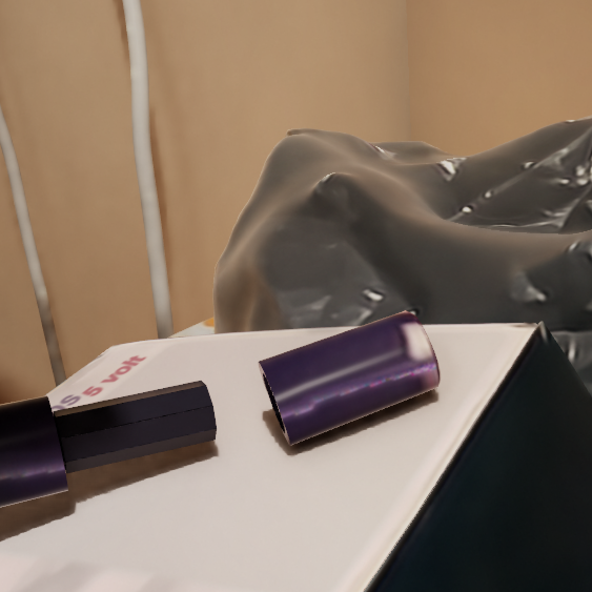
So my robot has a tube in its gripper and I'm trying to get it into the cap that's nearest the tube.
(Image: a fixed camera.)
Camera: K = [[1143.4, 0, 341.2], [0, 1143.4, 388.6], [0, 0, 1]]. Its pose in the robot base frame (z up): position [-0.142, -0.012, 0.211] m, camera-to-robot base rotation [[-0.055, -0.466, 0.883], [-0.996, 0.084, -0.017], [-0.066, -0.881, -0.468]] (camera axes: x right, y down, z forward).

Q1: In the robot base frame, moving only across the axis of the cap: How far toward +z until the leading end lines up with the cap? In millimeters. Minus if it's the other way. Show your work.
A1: Move toward the bottom of the picture ≈ 3.6 mm, along [-0.44, -0.26, -0.86]
Move further from the camera ≈ -4.2 mm, along [0.87, 0.12, -0.48]
z: 3.6 × -0.86 + -4.2 × -0.48 = -1.1 mm
=> -1.1
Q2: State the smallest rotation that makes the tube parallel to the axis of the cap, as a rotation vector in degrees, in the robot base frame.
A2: [-11, -3, -5]
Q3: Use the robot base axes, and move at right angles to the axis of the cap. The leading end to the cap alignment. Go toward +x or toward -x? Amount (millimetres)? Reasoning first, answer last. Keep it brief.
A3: Move toward the bottom of the picture ≈ 3.6 mm, along [-0.44, -0.26, -0.86]
Move further from the camera ≈ -4.2 mm, along [0.87, 0.12, -0.48]
x: 3.6 × -0.44 + -4.2 × 0.87 = -5.2 mm
=> 5.2 mm -x
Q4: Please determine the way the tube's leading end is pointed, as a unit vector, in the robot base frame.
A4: [0.31, -0.95, -0.02]
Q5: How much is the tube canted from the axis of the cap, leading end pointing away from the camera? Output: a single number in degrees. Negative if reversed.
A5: 10
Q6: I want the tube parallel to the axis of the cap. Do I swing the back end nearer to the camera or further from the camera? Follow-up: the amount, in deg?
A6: 10° further
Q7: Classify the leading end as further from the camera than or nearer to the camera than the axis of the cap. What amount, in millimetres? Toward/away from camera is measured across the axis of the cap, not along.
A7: Hard to tell from this view: somewhere between 0.0 mm and 13.0 mm further. I'd look again from closer, or from another side.
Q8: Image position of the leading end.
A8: (208, 410)
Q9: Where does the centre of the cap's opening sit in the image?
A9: (274, 403)
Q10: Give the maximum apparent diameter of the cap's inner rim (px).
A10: 65
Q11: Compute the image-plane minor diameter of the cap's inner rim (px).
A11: 5
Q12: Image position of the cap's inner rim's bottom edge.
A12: (285, 433)
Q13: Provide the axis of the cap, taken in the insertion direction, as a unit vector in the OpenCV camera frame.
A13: [0.93, -0.34, 0.14]
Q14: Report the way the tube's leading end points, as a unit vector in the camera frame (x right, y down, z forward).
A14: [0.93, -0.20, 0.30]
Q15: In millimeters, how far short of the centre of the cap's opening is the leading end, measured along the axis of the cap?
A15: 14.2 mm
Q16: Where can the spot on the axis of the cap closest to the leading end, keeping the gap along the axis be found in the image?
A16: (214, 425)
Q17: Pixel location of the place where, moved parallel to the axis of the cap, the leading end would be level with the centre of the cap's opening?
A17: (267, 388)
